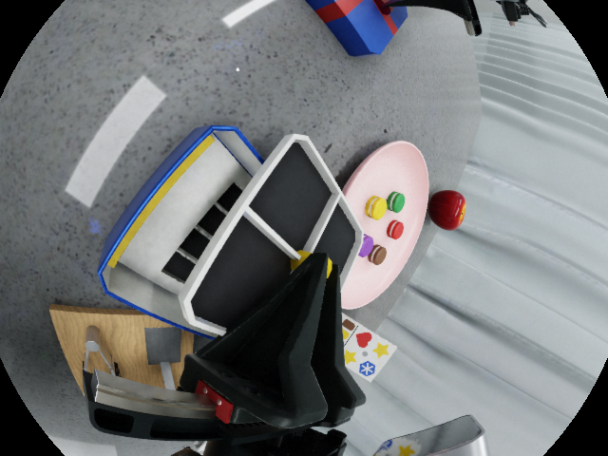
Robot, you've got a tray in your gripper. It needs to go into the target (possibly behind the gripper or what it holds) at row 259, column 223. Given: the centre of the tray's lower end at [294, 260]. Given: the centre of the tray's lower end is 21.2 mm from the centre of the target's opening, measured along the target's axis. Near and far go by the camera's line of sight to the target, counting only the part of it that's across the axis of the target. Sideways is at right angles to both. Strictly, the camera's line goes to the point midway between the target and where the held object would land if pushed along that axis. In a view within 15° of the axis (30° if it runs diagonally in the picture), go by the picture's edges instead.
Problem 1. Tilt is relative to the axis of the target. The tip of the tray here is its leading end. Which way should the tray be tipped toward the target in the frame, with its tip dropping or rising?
rising
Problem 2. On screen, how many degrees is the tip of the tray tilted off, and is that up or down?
15°, down
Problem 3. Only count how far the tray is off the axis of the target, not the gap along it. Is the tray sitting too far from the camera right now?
Yes
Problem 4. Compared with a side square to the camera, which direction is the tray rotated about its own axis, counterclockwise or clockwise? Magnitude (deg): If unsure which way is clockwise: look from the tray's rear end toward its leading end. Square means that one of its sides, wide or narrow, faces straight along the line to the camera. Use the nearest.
clockwise, 17 deg
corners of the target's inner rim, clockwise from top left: [226, 118], [322, 237], [232, 344], [94, 284]
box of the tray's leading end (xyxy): [169, 128, 356, 353]
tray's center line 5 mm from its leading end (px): [300, 262]
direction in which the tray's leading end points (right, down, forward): [-0.75, -0.12, 0.65]
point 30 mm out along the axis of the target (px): [244, 286]
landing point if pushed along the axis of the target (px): [276, 246]
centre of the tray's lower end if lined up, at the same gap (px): [237, 277]
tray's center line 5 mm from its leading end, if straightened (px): [299, 264]
